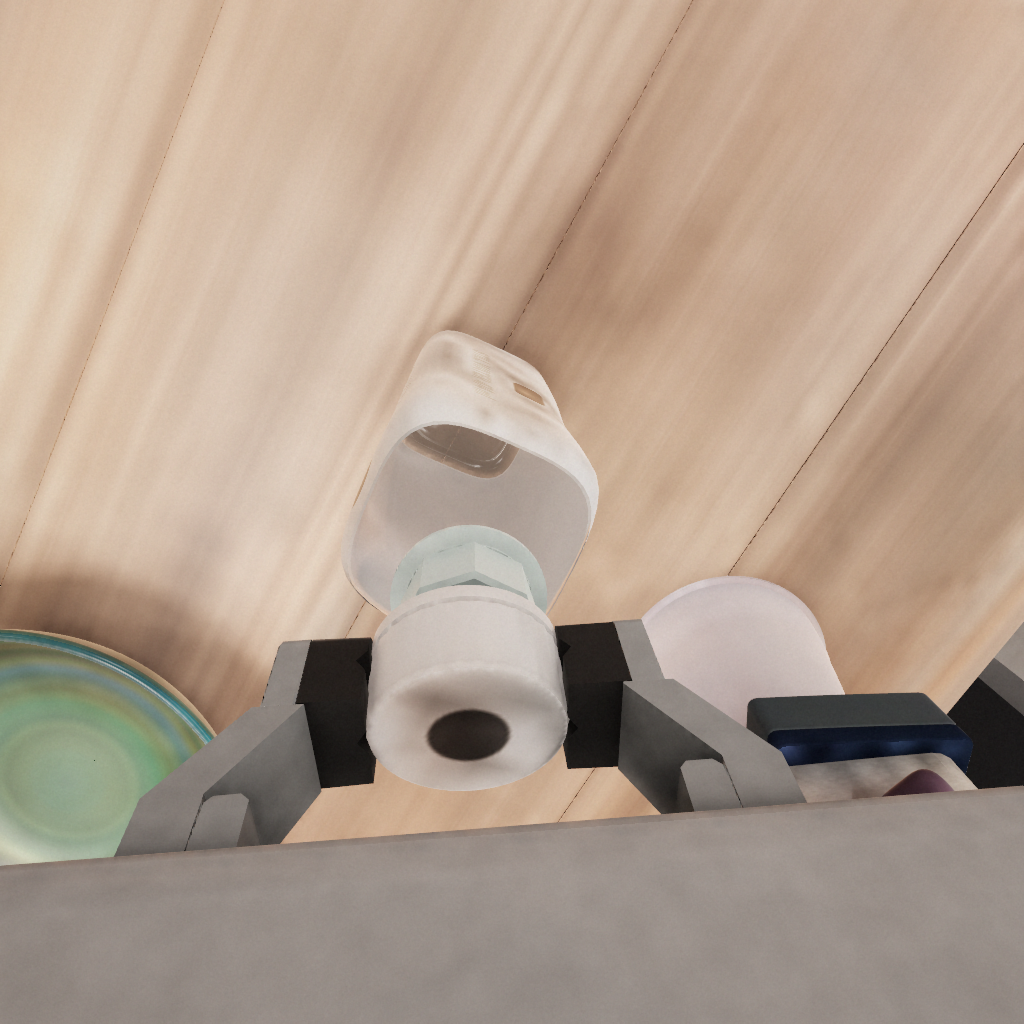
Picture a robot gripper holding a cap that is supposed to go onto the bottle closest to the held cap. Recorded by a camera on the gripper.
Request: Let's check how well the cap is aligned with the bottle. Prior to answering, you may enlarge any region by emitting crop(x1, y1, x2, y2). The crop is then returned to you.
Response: crop(350, 450, 620, 720)
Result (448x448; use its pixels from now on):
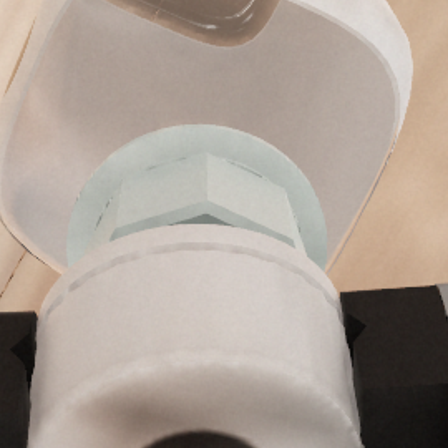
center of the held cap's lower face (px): (191, 333)
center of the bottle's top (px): (197, 312)
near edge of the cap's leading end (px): (193, 220)
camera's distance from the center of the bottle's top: 13.8 cm
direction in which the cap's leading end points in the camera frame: [-0.08, -0.61, 0.79]
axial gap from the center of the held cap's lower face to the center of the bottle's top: 5 mm
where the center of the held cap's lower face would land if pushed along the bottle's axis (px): (191, 309)
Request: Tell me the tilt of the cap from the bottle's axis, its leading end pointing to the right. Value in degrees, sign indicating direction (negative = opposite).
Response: -2
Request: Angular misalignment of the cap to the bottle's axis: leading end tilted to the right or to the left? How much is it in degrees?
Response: 2 degrees left
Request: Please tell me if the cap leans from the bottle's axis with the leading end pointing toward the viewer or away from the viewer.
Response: toward
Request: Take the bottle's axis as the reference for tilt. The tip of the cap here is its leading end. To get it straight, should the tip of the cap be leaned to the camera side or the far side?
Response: Lean it 18° to the far side.
